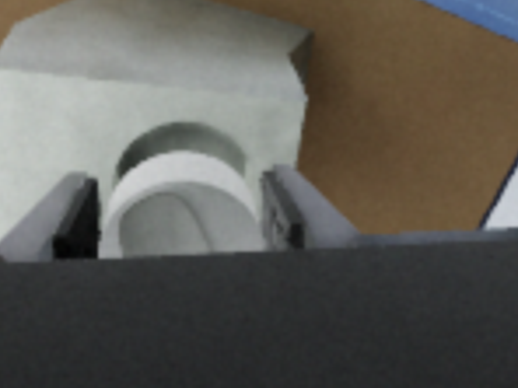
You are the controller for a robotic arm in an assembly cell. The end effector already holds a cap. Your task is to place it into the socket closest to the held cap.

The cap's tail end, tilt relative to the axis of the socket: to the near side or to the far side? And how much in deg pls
2 degrees to the near side
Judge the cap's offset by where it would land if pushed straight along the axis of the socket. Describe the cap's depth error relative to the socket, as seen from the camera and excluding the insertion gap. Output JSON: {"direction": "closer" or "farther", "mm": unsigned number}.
{"direction": "closer", "mm": 7.2}
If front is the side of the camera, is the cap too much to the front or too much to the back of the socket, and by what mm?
Too much to the front, 7.2 mm.
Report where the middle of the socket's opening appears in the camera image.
[183, 186]
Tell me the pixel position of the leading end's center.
[181, 221]
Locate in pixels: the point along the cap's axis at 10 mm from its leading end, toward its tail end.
[182, 244]
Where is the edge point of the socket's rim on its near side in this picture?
[180, 121]
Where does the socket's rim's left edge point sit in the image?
[112, 191]
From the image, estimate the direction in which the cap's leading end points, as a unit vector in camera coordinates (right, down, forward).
[-0.10, -0.23, 0.97]
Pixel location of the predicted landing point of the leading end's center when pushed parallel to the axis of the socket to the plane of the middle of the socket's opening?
[179, 160]
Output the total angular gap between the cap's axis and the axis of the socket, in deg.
2
